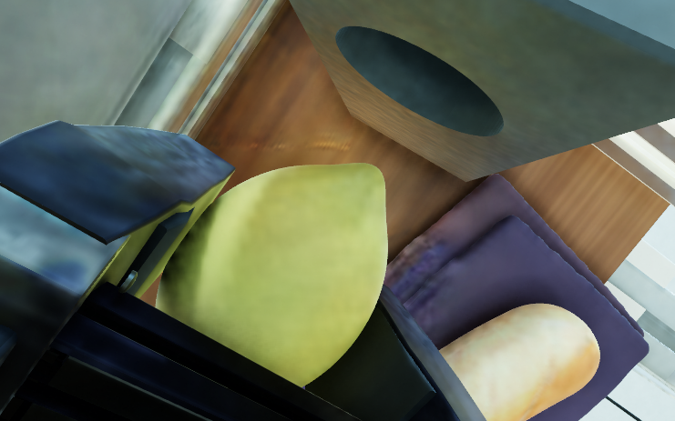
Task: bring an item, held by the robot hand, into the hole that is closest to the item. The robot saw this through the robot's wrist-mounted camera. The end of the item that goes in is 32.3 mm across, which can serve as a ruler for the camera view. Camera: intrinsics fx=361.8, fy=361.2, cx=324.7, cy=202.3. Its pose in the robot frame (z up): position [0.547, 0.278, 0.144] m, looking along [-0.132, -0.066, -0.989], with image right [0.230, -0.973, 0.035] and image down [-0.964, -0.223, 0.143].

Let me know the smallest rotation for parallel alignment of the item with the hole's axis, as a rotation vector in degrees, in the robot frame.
[3, 8, 10]
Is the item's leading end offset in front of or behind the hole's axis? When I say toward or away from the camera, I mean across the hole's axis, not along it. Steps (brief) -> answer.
Leading end at [378, 168], hole at [415, 87]
Gap along the axis ≈ 15.7 mm
Pushed straight in, it lands at [423, 96]
Its miss has a component of 3.4 px away from the viewer
Scale that way ≈ 1.59 px/mm
Offset = 3.4 / 1.59 = 2.1 mm
Answer: behind
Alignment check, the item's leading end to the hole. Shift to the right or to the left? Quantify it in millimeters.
2.0 mm left
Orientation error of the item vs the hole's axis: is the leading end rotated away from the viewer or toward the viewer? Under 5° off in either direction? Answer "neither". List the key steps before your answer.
If it were straight, the item would be seen about 87° from end-on
It's seen about 94° from end-on
Its rear end leans 94 - 87 = 7° away from the viewer, so its leading end points toward the viewer
Answer: toward
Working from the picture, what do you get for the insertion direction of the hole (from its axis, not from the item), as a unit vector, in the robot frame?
[0.95, -0.31, 0.00]
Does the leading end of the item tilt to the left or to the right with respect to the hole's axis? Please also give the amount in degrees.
11° right
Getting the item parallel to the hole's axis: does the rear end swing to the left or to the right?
right
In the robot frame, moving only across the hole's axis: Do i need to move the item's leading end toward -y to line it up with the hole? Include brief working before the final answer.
Move to the right ≈ -2.0 mm, along [-0.30, -0.94, 0.16]
Move away from the viewer ≈ -2.1 mm, along [-0.05, -0.16, -0.99]
y: -2.0 × -0.94 + -2.1 × -0.16 = 2.2 mm
Answer: no
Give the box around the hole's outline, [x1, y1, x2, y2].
[335, 26, 503, 136]
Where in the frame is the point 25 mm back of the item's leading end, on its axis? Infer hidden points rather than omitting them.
[294, 258]
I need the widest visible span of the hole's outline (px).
191
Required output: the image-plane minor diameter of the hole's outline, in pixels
59
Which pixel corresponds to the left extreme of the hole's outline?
[335, 40]
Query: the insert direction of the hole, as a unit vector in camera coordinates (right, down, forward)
[0.52, -0.85, -0.10]
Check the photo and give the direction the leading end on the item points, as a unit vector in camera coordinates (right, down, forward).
[0.66, -0.72, -0.23]
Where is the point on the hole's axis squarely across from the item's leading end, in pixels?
[369, 162]
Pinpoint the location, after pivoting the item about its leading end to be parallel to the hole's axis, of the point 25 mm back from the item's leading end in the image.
[310, 277]
